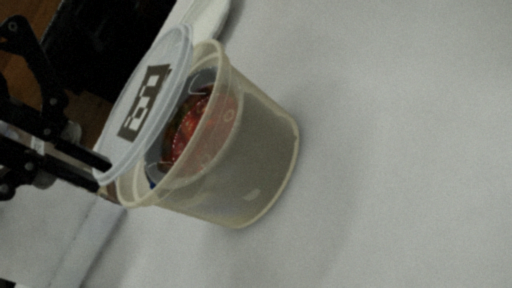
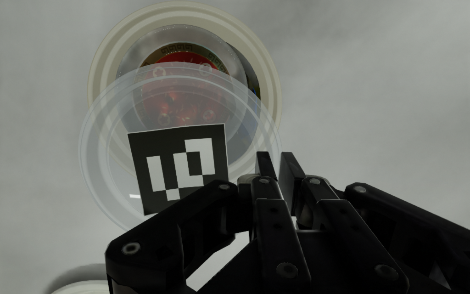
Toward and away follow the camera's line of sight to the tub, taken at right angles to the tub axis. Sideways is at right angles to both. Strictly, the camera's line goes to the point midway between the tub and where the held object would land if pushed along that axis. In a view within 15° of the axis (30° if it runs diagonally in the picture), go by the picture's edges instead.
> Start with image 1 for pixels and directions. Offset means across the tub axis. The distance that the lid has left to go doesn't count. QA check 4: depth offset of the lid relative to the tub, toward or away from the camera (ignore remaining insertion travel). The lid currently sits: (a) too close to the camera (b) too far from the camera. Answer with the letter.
b

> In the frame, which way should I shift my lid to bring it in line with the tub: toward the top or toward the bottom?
bottom
